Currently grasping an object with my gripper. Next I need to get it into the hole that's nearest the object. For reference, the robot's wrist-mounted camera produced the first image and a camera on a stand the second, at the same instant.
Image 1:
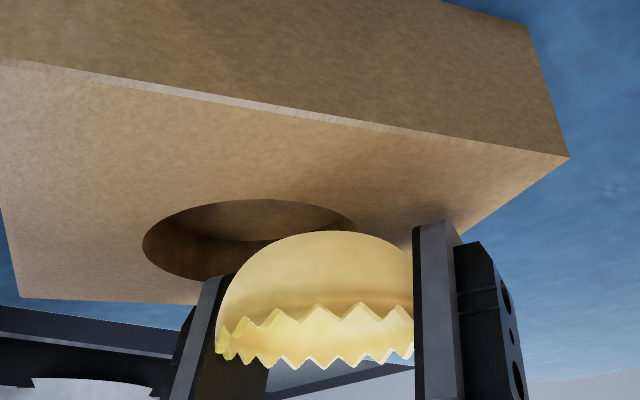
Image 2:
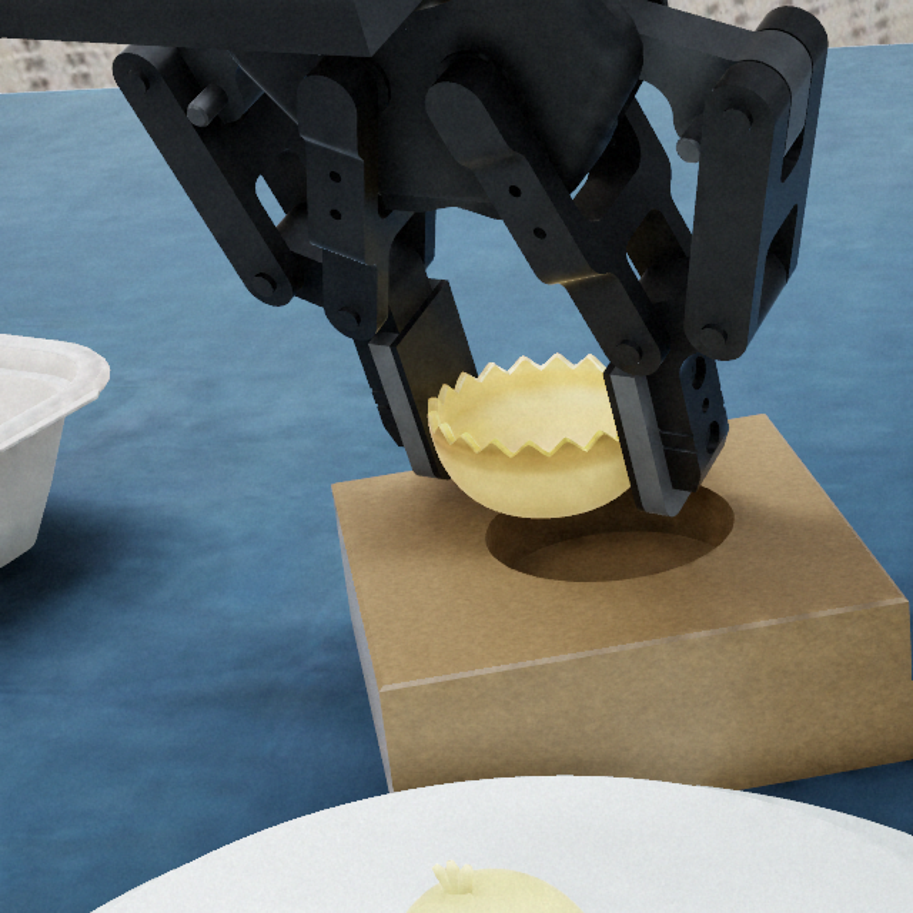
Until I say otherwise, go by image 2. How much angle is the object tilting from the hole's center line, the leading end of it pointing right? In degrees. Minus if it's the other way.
-1
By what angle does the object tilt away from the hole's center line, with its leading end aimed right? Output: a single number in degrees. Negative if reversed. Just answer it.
-1
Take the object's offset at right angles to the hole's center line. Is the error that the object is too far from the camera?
Yes
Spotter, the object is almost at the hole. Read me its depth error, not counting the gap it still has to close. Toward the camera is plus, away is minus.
-12 mm
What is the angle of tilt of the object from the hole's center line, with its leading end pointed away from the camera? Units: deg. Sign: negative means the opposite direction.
1
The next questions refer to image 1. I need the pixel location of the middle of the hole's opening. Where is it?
(255, 249)
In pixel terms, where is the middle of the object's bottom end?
(325, 251)
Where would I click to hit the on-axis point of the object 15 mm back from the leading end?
(329, 318)
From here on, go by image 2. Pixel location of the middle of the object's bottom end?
(551, 493)
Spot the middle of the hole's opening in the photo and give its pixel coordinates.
(609, 525)
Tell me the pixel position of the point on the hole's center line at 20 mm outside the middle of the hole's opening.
(599, 432)
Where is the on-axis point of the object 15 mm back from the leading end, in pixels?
(546, 425)
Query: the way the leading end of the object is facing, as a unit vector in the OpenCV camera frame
[0.09, 0.91, 0.40]
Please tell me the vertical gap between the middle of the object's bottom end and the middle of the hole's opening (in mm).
3
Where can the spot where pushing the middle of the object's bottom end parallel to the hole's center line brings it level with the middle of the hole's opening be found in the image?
(552, 506)
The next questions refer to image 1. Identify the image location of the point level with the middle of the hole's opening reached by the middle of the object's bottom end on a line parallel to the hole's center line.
(324, 239)
